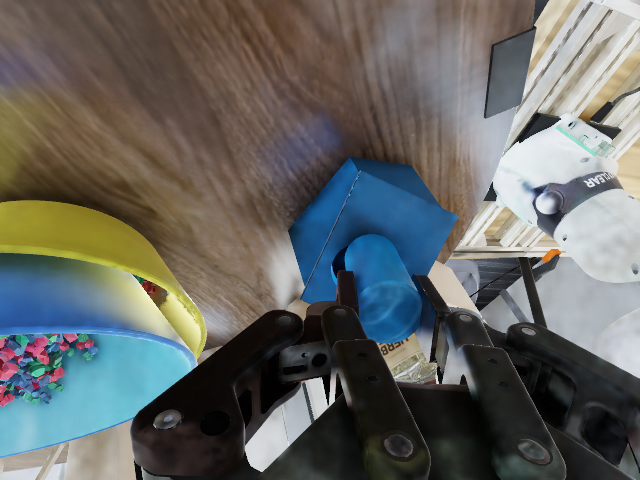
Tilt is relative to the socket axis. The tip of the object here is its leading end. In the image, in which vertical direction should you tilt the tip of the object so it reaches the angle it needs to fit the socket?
Down

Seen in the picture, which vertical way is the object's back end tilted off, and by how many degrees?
Down, 11°

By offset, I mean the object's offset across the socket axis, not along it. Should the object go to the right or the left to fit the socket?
It should go to the left.

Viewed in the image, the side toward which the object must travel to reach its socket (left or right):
Left

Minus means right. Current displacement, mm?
-6.9 mm

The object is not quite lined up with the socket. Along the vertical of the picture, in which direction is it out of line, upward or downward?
Upward

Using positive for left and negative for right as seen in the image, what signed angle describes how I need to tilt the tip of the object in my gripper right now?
-3°
